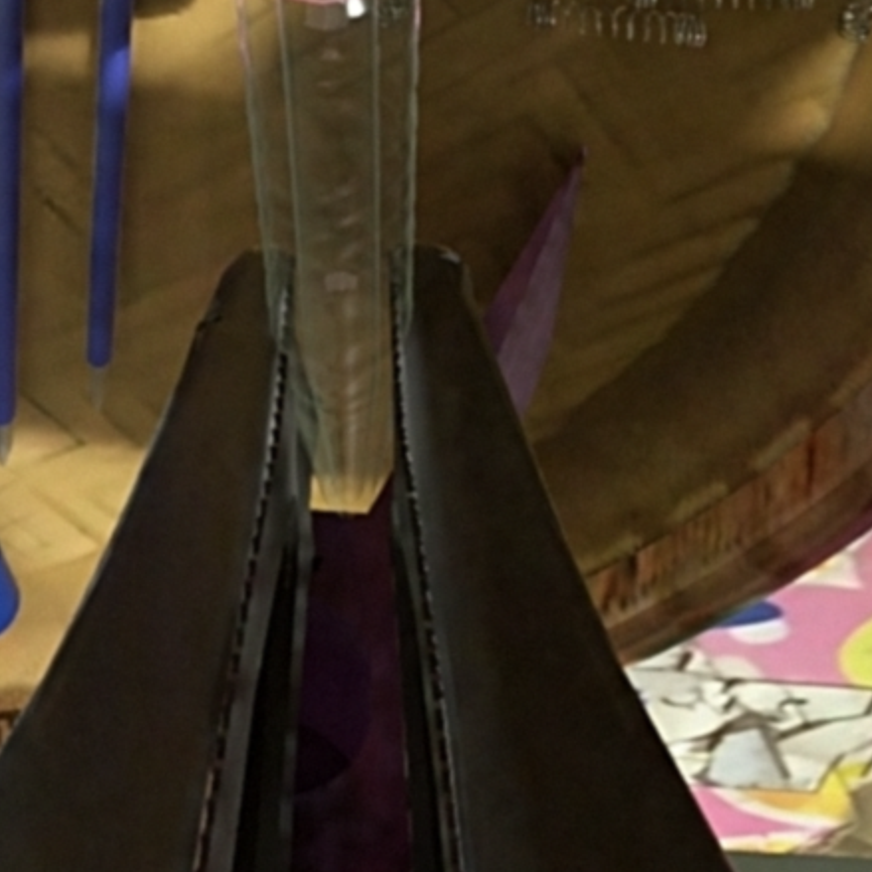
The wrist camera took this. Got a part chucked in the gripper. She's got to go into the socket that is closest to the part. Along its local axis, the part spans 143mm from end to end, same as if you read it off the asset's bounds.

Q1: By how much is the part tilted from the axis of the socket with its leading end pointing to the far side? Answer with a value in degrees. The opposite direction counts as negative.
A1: -1
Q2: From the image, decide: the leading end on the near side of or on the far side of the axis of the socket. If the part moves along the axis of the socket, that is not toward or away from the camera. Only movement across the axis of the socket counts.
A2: far side
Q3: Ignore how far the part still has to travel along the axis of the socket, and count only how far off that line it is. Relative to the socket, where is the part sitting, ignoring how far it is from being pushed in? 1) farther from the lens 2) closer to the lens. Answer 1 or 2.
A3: 1
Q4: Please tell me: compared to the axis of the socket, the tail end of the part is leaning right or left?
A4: left
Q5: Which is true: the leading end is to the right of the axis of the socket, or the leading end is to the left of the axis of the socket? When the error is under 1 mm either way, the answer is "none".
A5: right
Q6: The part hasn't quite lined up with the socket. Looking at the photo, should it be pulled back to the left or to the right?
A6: It should be pulled back to the left.
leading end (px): x=348, y=488
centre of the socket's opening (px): x=297, y=688
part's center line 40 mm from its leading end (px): x=335, y=94
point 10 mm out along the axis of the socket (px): x=300, y=614
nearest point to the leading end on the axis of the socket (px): x=299, y=638
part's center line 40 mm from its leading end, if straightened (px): x=373, y=106
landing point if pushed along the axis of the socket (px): x=345, y=539
